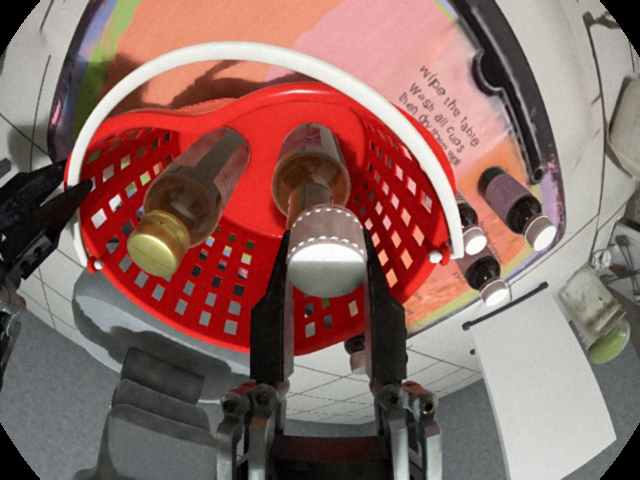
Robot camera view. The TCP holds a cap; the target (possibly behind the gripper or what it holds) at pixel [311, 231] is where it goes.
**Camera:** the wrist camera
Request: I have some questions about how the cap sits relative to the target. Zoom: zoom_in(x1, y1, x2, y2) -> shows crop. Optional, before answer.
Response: zoom_in(260, 180, 390, 310)
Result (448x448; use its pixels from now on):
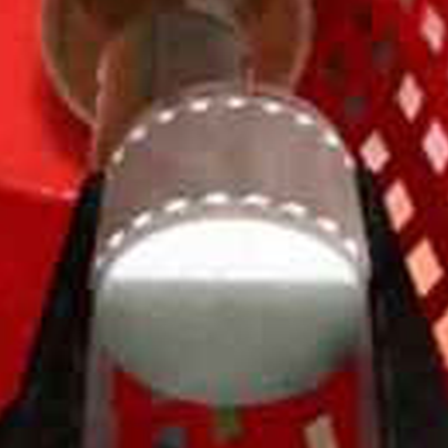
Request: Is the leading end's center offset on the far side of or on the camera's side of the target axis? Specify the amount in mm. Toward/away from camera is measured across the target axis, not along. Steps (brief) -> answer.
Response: Leading end at [231, 179], target at [176, 175]
Gap along the axis ≈ 5.6 mm
Pushed straight on, it lands at [229, 153]
Its miss has a component of 19.4 px towards the camera
Scale that way ≈ 5.82 px/mm
Offset = 19.4 / 5.82 = 3.3 mm
Answer: 3.3 mm to the camera's side
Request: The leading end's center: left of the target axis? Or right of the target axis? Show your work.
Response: Leading end at [231, 179], target at [176, 175]
Gap along the axis ≈ 5.6 mm
Pushed straight on, it lands at [229, 153]
Its miss has a component of 54.2 px right
Scale that way ≈ 7.33 px/mm
Offset = 54.2 / 7.33 = 7.4 mm
Answer: Right
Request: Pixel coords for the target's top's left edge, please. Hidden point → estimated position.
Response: [88, 180]
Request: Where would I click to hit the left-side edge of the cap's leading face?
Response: [113, 181]
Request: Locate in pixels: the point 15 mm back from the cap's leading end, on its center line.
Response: [231, 258]
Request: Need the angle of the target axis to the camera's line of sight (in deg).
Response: 38
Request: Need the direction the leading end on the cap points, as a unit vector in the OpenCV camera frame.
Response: [0.03, -0.64, 0.77]
